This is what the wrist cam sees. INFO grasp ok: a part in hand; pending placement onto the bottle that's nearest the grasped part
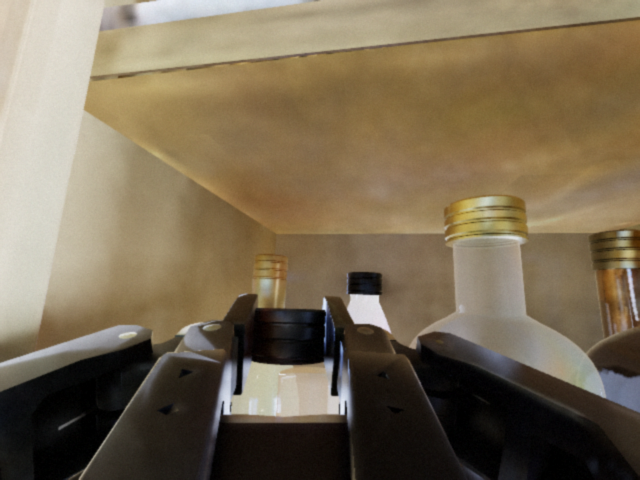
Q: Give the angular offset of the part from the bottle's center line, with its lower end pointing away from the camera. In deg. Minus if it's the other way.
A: -3.6
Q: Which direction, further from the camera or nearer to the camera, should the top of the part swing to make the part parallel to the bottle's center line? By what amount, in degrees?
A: 3.6 degrees nearer
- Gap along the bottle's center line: 5 mm
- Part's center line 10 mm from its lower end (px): (289, 332)
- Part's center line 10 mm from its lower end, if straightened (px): (289, 332)
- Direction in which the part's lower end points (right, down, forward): [-0.03, 0.97, -0.24]
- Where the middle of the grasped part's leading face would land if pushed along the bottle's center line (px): (287, 374)
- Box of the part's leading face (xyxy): [248, 354, 326, 365]
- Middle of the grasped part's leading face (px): (288, 359)
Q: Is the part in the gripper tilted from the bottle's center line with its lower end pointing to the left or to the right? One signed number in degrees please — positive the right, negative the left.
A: 0.4
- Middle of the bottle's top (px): (311, 374)
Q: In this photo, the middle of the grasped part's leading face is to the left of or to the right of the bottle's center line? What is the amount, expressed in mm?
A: 9 mm left
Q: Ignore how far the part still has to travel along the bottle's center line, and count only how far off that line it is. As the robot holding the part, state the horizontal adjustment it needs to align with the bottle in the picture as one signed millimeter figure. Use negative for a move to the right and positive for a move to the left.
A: -9 mm
